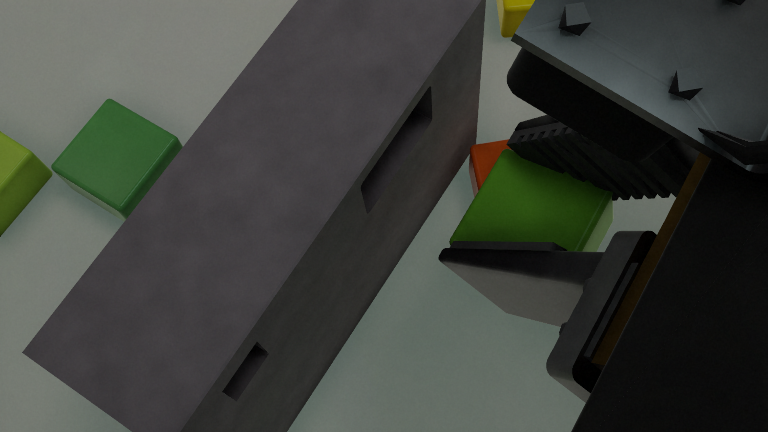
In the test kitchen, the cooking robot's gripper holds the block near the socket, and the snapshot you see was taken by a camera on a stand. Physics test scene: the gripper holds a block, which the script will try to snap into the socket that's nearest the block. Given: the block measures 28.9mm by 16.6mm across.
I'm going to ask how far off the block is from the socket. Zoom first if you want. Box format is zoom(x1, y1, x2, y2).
zoom(240, 0, 610, 370)
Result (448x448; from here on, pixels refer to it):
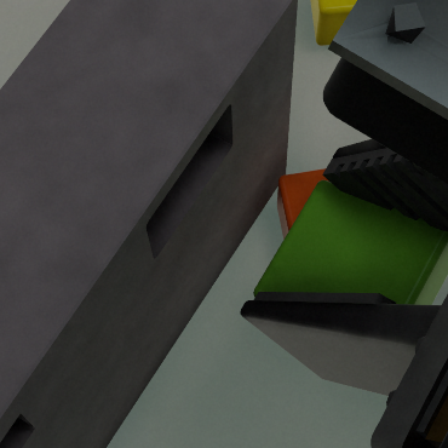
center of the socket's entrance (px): [191, 183]
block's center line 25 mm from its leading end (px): [403, 299]
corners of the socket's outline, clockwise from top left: [231, 101], [233, 145], [154, 261], [145, 225]
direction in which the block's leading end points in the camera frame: [-0.82, -0.38, 0.43]
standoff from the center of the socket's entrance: 20 mm
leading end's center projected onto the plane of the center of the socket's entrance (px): [208, 206]
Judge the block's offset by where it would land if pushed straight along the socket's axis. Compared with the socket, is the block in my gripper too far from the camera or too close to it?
It's too far from the camera.
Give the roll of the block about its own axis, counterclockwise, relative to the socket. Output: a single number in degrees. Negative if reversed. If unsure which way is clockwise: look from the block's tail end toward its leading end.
1
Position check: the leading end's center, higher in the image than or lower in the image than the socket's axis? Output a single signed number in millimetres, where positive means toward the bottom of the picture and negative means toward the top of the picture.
3
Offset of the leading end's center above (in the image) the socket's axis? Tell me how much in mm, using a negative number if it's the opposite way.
-3
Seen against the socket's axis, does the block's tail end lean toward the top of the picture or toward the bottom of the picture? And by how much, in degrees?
up, 5°
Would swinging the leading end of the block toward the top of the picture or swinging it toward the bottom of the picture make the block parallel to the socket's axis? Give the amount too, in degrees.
up, 5°
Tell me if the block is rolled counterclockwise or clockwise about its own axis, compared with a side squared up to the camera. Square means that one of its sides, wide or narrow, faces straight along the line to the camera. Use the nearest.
clockwise
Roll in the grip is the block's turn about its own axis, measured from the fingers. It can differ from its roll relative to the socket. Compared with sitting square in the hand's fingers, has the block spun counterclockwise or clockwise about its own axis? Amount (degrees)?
0°
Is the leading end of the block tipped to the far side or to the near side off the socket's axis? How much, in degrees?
far side, 10°
